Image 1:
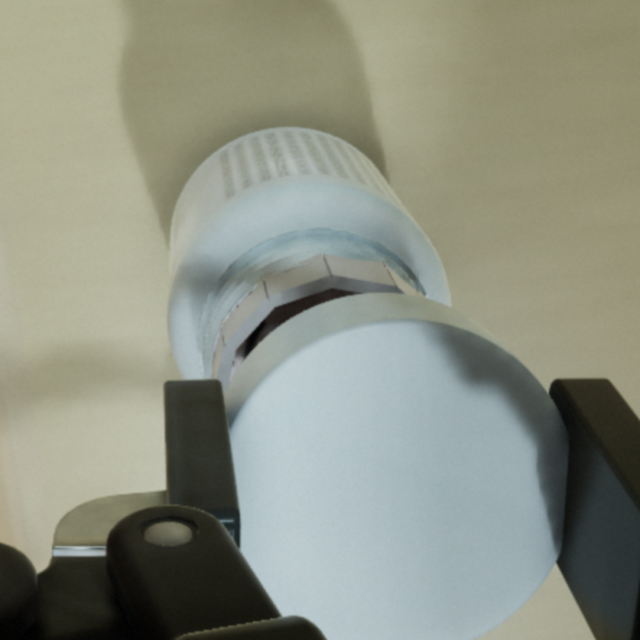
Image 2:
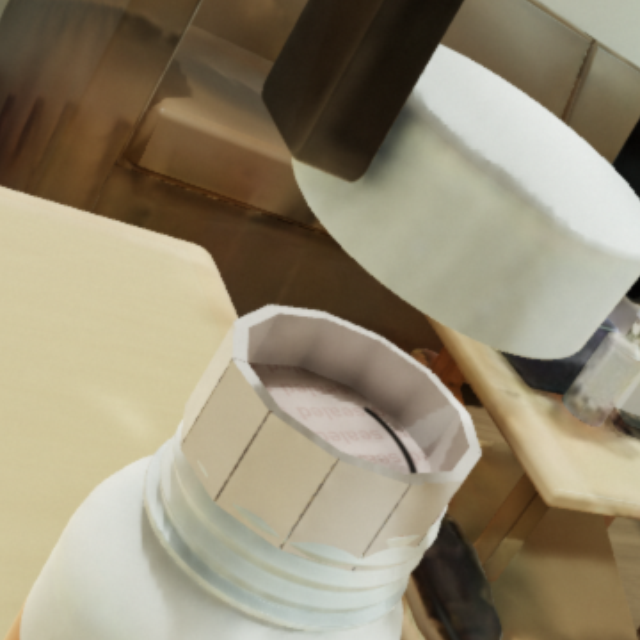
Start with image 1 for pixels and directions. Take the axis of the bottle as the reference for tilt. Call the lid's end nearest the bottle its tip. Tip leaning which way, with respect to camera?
Away from the camera.
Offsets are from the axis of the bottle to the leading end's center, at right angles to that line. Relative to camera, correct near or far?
Far
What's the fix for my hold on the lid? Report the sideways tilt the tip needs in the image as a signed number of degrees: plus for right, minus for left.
2°
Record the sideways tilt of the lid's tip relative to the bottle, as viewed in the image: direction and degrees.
Left, 2°
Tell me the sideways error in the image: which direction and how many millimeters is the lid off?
Right, 2 mm
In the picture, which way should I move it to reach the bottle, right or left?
left
